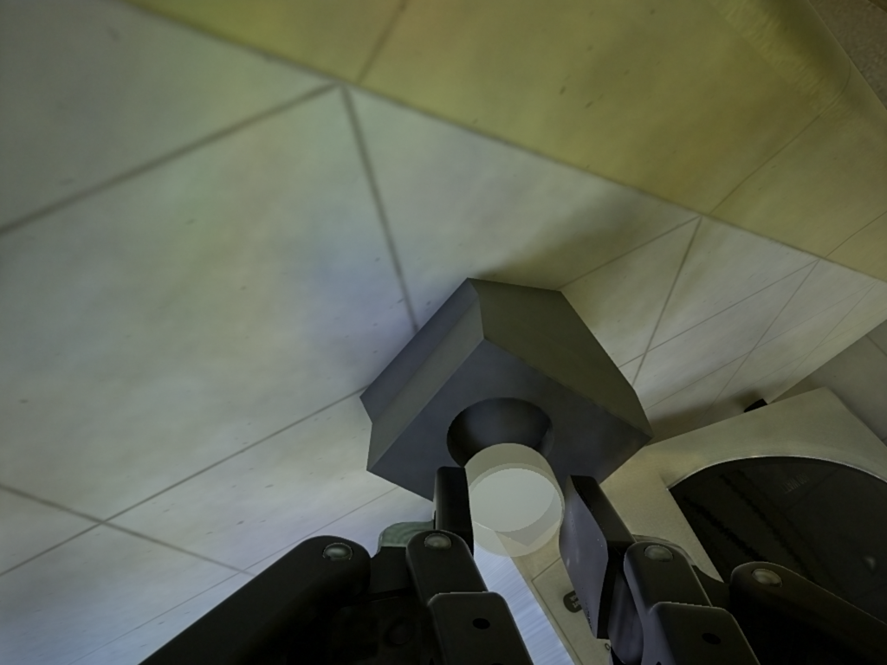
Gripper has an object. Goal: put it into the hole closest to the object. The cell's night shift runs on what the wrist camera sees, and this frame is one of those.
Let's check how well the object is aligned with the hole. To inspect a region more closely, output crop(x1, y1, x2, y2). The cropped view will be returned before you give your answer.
crop(390, 340, 630, 580)
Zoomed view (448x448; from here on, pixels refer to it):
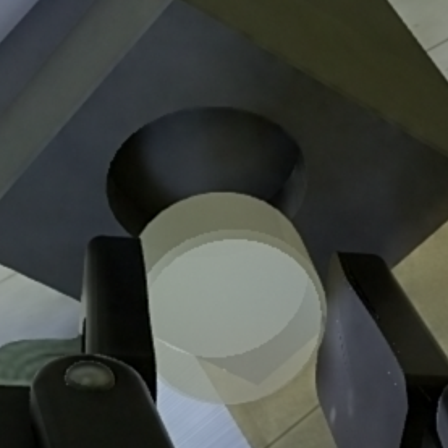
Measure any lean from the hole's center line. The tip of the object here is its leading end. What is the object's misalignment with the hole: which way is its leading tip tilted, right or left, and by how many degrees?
Left, 4 degrees
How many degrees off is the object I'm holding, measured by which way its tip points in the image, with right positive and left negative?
-4°
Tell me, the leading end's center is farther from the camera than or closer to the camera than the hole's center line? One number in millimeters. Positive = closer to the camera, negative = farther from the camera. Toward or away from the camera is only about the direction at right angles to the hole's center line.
-11
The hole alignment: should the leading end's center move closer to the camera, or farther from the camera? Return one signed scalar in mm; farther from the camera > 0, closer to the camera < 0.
-11
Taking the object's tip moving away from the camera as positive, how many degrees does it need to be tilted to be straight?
-18°
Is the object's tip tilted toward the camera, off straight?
No.
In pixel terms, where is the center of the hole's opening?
(206, 185)
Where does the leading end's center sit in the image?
(217, 276)
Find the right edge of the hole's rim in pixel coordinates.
(308, 173)
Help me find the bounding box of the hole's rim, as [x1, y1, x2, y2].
[105, 106, 307, 257]
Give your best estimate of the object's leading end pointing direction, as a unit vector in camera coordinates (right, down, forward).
[-0.04, -0.25, 0.97]
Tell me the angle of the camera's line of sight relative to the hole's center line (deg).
43°
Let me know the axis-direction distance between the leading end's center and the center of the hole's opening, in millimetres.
8 mm
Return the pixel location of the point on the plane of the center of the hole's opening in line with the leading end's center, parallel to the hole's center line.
(213, 239)
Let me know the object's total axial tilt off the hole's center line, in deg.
18°
